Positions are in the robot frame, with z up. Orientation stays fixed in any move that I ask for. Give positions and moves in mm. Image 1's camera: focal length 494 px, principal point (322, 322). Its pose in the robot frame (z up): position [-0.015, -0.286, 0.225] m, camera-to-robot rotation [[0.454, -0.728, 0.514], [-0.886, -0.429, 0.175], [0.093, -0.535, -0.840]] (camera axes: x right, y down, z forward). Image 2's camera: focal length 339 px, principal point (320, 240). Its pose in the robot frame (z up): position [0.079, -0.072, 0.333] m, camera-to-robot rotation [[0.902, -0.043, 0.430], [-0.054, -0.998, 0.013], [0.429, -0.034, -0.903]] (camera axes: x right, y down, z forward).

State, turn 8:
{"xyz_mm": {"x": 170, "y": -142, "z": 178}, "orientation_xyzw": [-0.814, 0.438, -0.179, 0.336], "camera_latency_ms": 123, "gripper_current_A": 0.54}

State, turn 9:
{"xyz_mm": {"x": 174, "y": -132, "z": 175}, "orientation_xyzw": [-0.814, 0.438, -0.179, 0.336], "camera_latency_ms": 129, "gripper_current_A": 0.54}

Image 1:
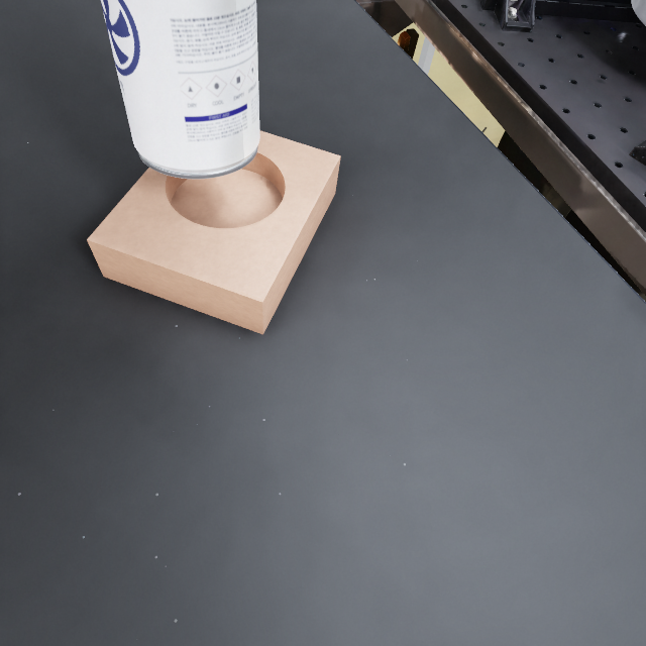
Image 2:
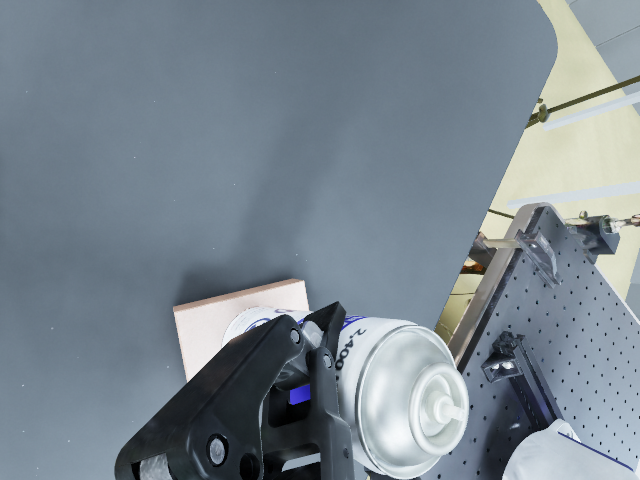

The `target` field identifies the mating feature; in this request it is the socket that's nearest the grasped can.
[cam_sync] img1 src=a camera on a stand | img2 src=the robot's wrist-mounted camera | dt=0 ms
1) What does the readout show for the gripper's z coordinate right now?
175 mm

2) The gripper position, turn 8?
{"x": 170, "y": -142, "z": 178}

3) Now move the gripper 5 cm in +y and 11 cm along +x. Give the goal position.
{"x": 284, "y": -82, "z": 175}

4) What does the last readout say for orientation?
[-0.814, 0.438, -0.179, 0.336]
